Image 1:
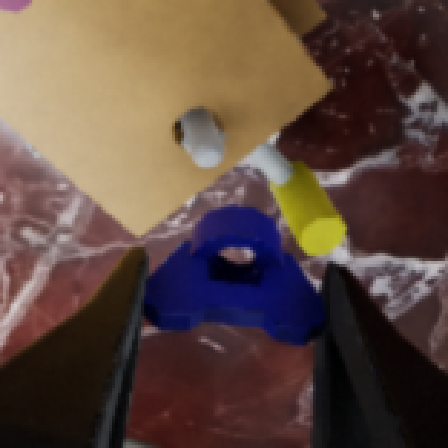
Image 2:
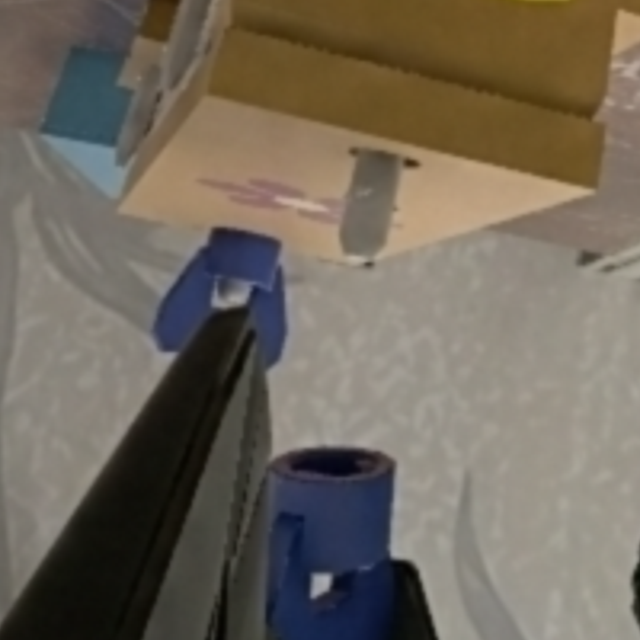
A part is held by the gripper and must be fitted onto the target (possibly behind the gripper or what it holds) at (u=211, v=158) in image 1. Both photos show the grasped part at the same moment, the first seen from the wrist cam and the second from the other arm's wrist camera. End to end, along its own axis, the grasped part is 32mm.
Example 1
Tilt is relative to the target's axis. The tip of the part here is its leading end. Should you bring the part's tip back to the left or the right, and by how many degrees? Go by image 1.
The left, 14°
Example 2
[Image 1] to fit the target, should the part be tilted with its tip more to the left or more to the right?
left
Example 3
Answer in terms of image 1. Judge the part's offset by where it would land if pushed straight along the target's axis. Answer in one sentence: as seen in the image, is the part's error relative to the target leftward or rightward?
Its error is leftward.
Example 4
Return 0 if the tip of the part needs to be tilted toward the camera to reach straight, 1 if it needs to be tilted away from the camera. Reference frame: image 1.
0
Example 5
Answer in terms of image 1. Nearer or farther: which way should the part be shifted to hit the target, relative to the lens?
Nearer
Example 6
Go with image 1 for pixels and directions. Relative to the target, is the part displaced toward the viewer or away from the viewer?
Away from the viewer
